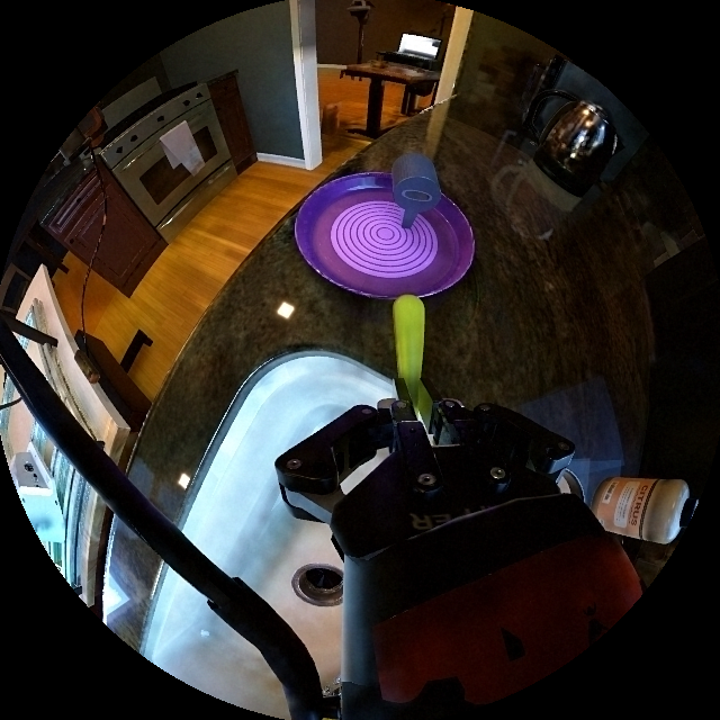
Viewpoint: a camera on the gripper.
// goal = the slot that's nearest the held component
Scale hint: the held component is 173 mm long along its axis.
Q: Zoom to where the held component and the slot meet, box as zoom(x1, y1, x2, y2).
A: zoom(240, 120, 540, 420)
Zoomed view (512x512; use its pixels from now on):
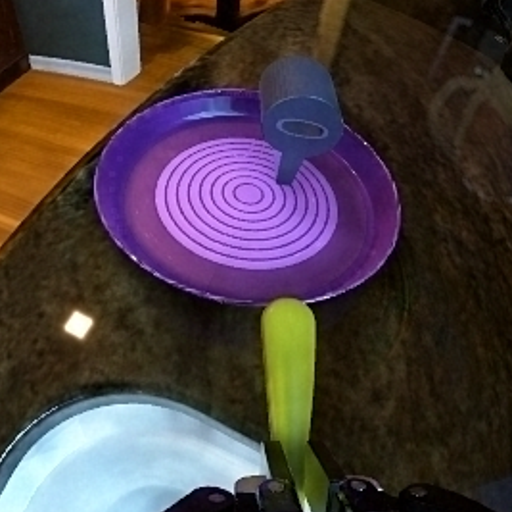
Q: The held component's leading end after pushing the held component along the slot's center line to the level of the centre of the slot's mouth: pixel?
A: (278, 130)
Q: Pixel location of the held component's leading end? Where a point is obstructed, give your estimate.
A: (287, 297)
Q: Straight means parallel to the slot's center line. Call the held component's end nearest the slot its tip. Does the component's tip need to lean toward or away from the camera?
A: It needs to lean away from the camera.
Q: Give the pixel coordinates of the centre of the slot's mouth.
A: (302, 128)
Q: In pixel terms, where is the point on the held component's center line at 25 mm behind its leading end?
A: (288, 356)
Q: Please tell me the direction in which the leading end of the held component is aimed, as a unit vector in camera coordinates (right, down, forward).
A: [0.01, -1.00, 0.03]
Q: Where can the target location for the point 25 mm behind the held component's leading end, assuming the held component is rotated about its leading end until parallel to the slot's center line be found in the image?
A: (288, 352)
